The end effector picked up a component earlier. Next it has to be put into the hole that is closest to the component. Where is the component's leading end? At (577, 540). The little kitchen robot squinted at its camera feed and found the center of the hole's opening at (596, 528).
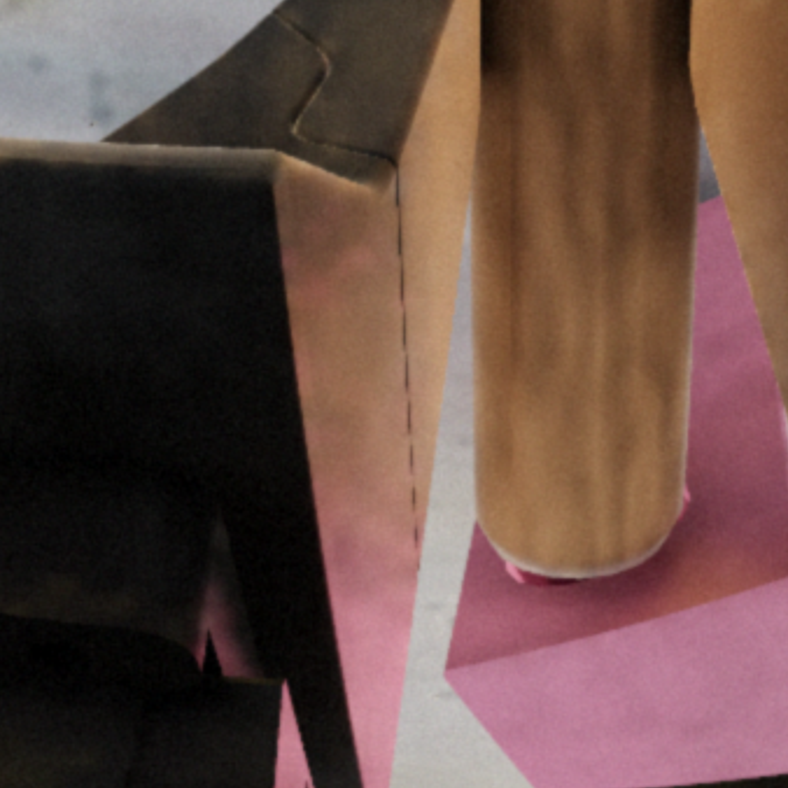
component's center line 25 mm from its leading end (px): (580, 364)
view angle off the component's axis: 44 deg
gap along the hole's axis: 5 mm
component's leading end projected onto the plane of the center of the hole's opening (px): (596, 568)
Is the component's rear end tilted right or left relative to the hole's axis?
right
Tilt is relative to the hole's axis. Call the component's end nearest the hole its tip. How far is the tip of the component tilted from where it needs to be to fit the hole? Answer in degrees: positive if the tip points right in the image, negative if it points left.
-22°
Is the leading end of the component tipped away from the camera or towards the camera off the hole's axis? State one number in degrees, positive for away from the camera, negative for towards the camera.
14
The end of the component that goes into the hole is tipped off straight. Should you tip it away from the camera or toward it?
toward
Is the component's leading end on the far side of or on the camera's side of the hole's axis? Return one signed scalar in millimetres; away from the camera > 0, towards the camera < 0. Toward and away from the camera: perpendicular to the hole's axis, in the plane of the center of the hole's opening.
-7
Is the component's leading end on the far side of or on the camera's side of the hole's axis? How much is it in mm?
7 mm to the camera's side
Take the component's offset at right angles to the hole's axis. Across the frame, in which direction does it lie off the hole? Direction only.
left
